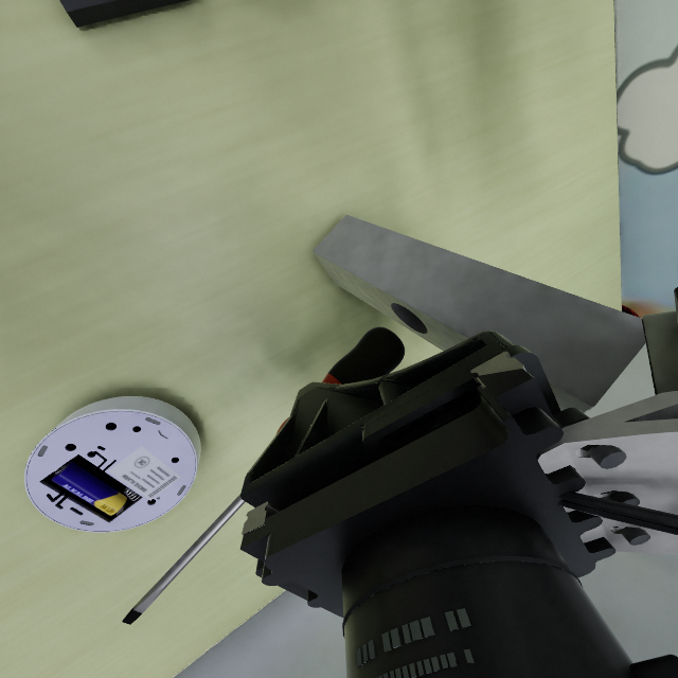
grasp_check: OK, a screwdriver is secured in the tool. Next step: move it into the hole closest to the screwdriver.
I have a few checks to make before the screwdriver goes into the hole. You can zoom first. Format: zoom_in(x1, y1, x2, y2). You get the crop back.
zoom_in(310, 280, 440, 410)
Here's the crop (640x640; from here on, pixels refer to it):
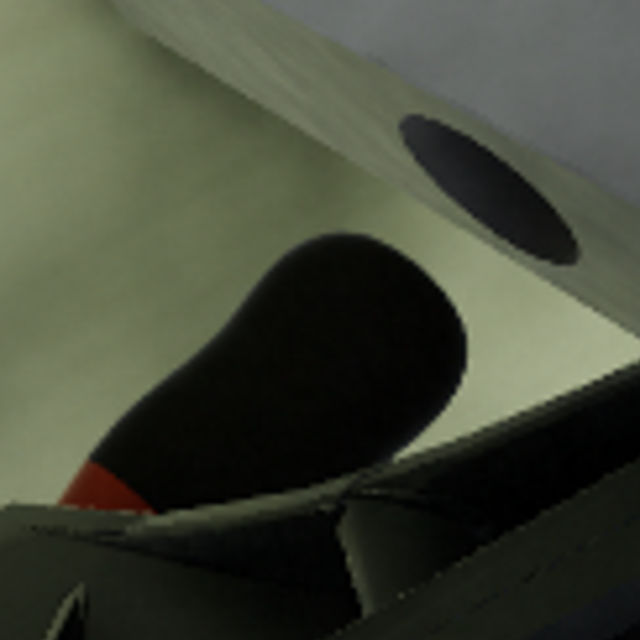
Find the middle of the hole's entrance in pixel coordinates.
[486, 191]
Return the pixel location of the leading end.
[409, 281]
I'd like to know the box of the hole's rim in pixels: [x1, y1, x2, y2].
[399, 114, 579, 265]
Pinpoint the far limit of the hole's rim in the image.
[467, 213]
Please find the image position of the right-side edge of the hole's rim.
[575, 264]
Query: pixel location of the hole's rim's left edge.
[400, 120]
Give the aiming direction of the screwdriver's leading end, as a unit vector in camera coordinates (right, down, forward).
[0.69, -0.69, 0.23]
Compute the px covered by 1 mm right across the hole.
7.5
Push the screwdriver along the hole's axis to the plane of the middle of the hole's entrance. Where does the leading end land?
[488, 193]
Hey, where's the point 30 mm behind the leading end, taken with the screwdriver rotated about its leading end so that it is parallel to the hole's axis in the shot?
[262, 447]
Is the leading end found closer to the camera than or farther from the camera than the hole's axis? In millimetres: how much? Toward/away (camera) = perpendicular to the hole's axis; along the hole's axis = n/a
Can't tell exactly from this view: probably between 5.0 mm closer and 6.0 mm farther. I'd look again from closer, or from another side.
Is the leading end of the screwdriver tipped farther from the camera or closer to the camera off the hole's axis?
Farther
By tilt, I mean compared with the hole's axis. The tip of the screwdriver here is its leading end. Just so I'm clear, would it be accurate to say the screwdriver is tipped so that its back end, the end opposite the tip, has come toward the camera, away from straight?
Yes
